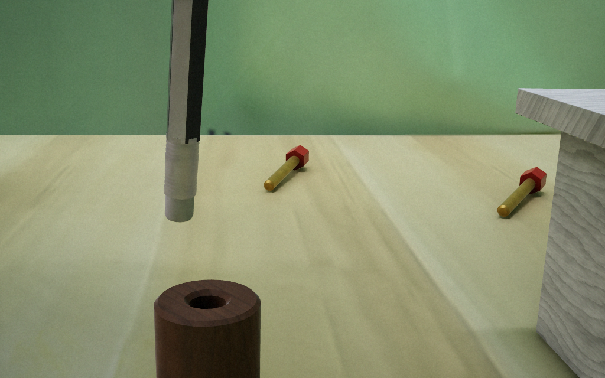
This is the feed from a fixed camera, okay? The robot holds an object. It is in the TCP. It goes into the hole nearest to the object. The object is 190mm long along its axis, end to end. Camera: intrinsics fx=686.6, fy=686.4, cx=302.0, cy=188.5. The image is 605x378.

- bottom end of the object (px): (178, 217)
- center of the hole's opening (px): (207, 298)
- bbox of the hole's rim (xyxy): [186, 290, 228, 307]
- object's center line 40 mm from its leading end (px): (187, 48)
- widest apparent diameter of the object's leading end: 29 px
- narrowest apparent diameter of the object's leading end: 13 px
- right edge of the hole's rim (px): (228, 297)
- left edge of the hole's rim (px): (186, 299)
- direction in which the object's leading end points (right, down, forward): [-0.12, 0.91, 0.40]
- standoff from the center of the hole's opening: 21.2 mm
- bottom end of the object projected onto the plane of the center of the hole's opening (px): (180, 300)
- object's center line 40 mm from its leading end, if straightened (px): (174, 44)

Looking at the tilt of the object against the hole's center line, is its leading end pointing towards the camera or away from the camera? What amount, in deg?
away, 9°

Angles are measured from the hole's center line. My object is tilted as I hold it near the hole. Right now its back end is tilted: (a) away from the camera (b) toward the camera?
b

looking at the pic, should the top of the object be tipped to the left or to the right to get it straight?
left

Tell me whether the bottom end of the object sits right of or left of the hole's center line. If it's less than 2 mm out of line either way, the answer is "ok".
left
